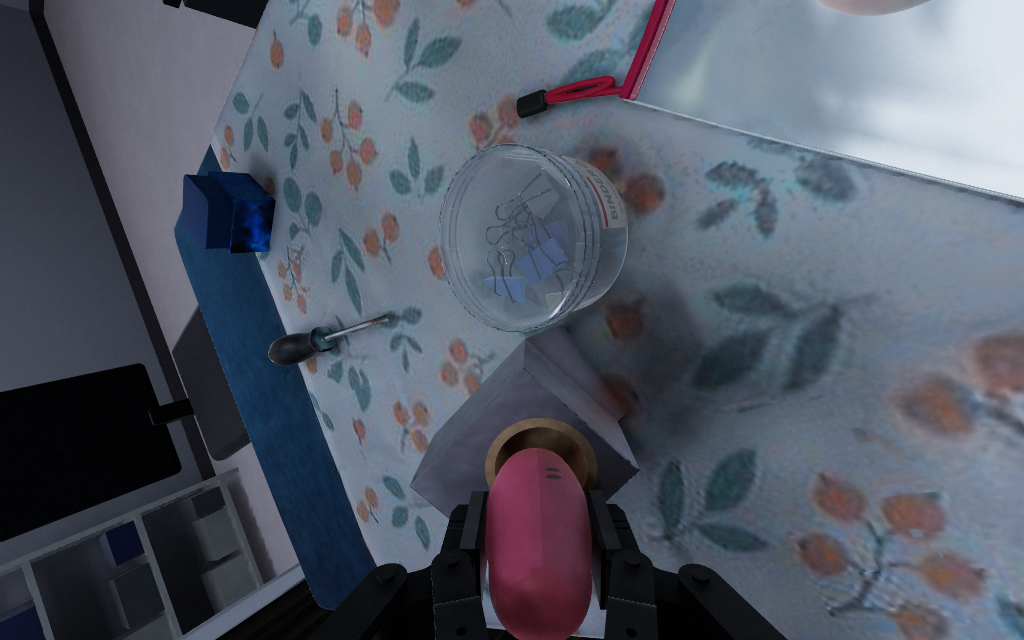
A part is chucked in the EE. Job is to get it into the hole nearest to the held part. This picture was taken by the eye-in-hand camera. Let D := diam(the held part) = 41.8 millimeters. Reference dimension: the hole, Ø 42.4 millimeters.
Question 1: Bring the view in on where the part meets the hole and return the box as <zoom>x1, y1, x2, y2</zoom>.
<zoom>380, 300, 720, 640</zoom>
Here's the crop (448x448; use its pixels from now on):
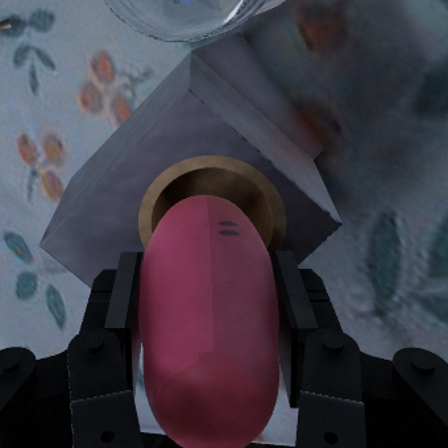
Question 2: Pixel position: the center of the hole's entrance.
(212, 224)
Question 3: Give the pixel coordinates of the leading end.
(204, 238)
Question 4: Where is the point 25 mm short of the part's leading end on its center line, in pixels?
(206, 284)
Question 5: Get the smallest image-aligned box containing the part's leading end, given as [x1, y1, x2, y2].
[156, 193, 253, 281]
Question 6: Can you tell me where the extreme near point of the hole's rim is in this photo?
(210, 167)
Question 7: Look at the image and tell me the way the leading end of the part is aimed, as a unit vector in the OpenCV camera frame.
[0.03, -0.20, 0.98]
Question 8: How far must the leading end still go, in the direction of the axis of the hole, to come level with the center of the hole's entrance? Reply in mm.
2 mm
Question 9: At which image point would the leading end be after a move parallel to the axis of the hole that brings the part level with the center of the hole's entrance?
(204, 235)
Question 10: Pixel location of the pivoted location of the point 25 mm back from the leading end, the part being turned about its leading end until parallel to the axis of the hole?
(205, 284)
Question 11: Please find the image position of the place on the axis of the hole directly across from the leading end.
(212, 227)
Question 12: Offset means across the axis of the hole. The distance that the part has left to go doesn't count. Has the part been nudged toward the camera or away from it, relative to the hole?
Away from it
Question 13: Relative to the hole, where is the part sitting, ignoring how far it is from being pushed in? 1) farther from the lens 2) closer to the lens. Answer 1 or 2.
1
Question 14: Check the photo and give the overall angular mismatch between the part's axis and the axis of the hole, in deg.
1 degree
